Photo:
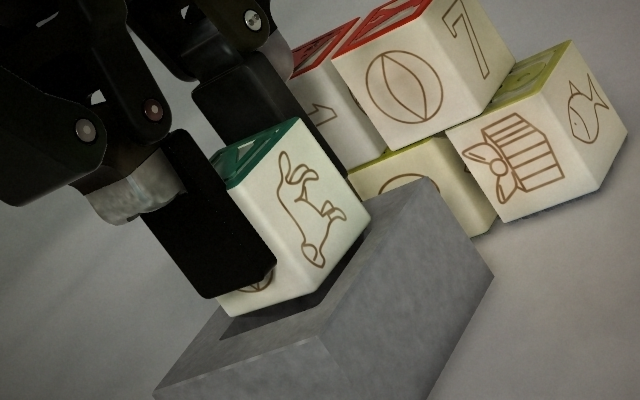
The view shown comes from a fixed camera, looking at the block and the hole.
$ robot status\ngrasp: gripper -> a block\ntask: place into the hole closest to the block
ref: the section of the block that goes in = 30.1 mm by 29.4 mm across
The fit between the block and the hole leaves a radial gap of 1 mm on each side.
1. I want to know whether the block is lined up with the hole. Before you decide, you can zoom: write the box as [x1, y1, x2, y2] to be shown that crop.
[190, 130, 450, 390]
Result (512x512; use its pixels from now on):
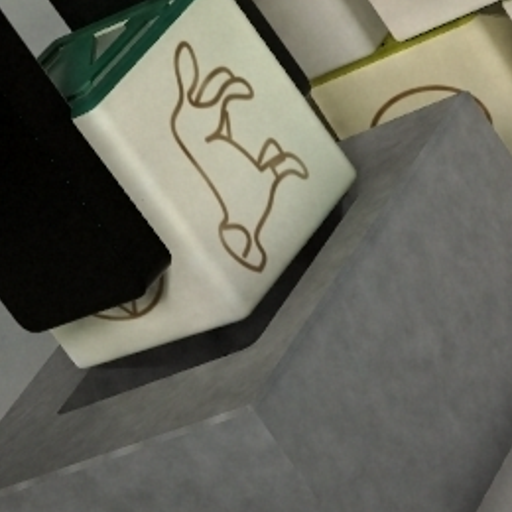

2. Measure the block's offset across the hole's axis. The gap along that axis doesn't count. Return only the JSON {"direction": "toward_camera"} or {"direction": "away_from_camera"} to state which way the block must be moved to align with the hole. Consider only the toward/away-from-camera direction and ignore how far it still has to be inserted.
{"direction": "toward_camera"}

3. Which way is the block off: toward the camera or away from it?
Away from the camera, 5.6 mm.

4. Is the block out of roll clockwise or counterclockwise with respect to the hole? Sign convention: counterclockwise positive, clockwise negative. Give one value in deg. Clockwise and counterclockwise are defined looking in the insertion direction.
-5

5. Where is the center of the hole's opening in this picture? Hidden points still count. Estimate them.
(208, 303)

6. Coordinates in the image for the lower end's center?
(220, 274)

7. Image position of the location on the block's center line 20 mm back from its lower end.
(126, 141)

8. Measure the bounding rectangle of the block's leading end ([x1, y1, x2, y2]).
[76, 173, 364, 374]

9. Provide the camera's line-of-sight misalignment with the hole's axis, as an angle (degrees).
73

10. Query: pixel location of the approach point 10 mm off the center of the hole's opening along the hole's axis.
(161, 236)

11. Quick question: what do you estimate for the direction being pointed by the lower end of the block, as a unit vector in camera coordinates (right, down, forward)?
[0.55, 0.79, 0.27]

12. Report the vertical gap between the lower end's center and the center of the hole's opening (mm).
0.3

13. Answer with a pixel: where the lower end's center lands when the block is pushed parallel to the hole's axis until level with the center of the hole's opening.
(222, 276)

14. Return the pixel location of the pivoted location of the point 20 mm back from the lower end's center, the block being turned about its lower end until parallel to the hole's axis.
(126, 141)
